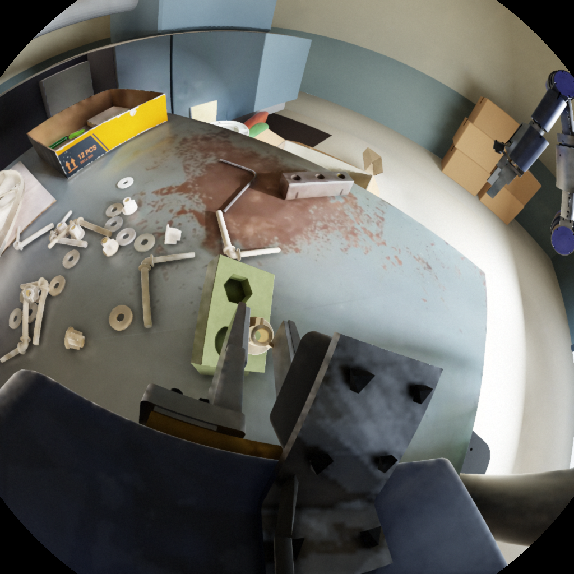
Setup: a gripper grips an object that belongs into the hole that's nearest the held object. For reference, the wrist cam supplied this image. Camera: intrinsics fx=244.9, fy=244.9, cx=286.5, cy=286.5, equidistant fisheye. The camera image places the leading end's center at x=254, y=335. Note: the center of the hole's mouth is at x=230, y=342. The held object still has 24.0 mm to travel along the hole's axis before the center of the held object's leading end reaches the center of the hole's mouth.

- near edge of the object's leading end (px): x=235, y=336
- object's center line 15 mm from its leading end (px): x=260, y=335
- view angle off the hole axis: 26°
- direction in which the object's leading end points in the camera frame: [-0.34, 0.19, 0.92]
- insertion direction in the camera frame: [-0.63, 0.21, 0.75]
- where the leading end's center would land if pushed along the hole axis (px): x=237, y=337
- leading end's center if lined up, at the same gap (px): x=248, y=342
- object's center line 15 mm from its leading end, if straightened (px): x=268, y=334
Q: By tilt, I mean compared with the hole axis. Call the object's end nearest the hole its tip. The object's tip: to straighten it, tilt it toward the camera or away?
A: Toward, by 19°.
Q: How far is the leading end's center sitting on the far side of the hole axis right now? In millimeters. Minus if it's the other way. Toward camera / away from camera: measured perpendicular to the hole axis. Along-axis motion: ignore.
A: 5.1
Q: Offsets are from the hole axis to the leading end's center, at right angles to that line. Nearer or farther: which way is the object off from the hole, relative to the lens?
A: Farther
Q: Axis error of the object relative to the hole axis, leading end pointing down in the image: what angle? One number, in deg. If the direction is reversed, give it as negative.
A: -2
